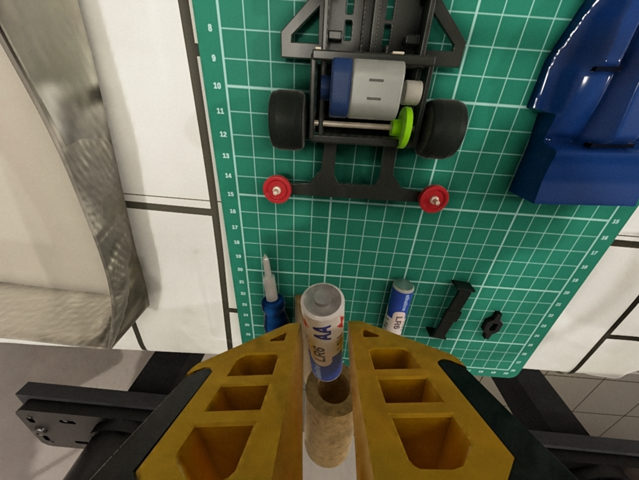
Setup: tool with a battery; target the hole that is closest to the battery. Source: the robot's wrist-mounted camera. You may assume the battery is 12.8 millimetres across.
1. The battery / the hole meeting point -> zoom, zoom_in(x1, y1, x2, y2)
zoom_in(240, 270, 410, 440)
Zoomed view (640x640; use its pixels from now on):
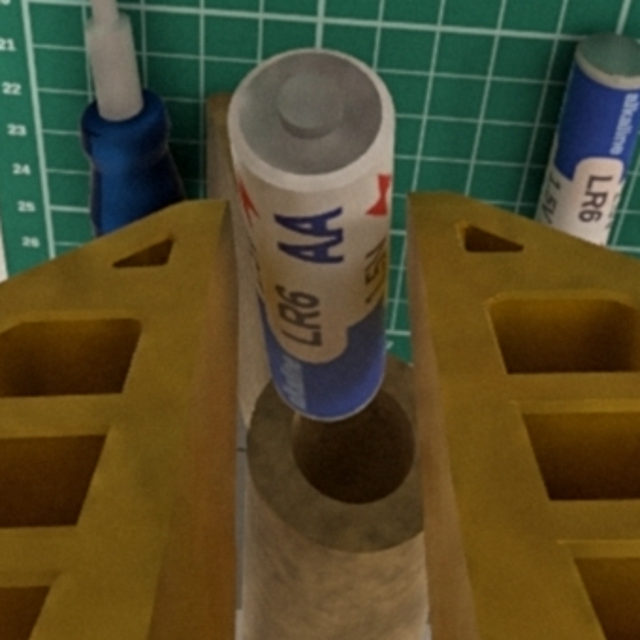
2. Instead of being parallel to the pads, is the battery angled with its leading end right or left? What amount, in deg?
0 degrees
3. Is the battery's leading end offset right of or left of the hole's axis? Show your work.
Leading end at (327, 361), hole at (352, 438)
Gap along the axis ≈ 16.2 mm
Pushed straight in, it lands at (319, 445)
Its miss has a component of 32.1 px left
Scale that way ≈ 8.35 px/mm
Offset = 32.1 / 8.35 = 3.8 mm
Answer: left
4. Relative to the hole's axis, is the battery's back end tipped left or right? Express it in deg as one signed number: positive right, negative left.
-3
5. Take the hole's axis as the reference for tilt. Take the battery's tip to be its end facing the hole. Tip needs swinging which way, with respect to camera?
Toward the camera.
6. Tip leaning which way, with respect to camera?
Away from the camera.
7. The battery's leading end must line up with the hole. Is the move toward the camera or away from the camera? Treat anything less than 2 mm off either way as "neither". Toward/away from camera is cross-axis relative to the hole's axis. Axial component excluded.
neither
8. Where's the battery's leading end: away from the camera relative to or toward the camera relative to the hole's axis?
toward
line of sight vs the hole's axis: 31 degrees
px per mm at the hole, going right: 8.3
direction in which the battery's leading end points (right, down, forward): [0.05, 0.73, 0.68]
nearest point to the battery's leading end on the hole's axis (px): (362, 354)
